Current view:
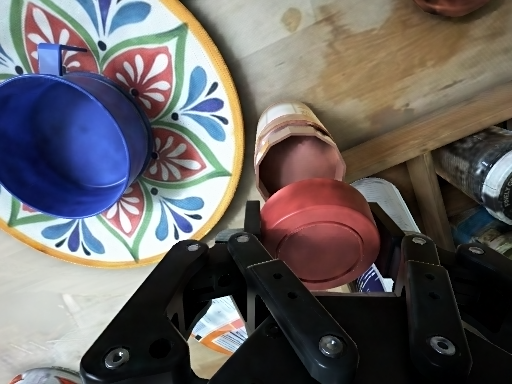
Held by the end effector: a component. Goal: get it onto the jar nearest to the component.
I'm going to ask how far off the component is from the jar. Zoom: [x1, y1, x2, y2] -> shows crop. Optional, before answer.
[190, 100, 420, 330]
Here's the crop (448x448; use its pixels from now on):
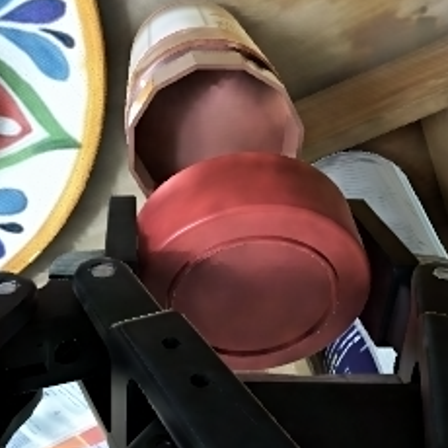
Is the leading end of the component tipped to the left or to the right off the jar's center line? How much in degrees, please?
4 degrees right
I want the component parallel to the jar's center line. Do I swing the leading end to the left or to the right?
left
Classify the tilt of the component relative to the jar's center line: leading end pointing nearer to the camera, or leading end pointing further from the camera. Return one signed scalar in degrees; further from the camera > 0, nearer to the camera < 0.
-12
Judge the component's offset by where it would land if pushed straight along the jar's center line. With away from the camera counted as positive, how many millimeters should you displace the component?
-17.8 mm
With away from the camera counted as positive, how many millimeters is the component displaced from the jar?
17.8 mm
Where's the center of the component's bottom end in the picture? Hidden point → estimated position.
[240, 243]
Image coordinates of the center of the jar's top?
[215, 149]
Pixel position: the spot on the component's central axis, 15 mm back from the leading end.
[249, 285]
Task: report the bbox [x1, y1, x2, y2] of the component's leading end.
[131, 151, 351, 317]
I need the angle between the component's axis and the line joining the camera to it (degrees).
43
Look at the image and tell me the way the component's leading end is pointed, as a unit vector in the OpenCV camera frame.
[0.00, -0.59, 0.81]
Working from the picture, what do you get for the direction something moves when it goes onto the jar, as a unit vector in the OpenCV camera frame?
[0.01, -0.40, 0.92]
